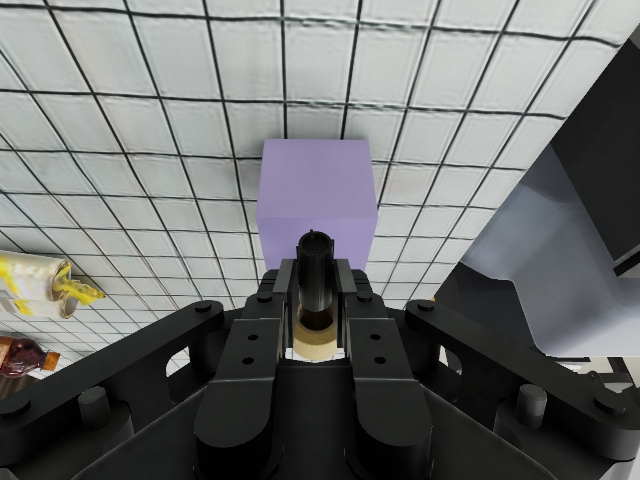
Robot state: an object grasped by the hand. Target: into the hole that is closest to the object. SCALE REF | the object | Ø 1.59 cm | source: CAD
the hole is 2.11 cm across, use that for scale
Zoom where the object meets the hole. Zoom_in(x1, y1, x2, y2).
zoom_in(210, 220, 390, 400)
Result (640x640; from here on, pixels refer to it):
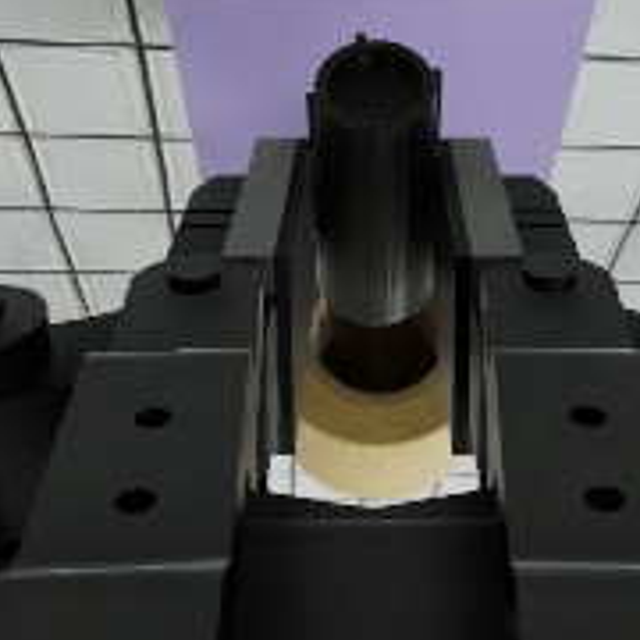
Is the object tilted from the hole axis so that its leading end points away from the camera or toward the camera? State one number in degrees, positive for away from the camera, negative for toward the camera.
-5
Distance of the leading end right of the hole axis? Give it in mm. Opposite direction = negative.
-0.5
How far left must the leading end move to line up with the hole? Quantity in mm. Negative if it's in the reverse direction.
-0.5
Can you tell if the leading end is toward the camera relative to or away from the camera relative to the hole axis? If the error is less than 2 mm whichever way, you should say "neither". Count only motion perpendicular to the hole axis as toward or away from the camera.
toward
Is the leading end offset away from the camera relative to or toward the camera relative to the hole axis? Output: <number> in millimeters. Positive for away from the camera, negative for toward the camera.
-2.9
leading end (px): [375, 274]
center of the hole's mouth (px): [379, 327]
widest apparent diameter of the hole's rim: 137 px
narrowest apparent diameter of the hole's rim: 128 px
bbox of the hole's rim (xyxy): [310, 264, 447, 393]
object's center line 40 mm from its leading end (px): [375, 94]
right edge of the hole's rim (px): [447, 327]
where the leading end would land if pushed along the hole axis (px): [375, 345]
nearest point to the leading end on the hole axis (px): [379, 254]
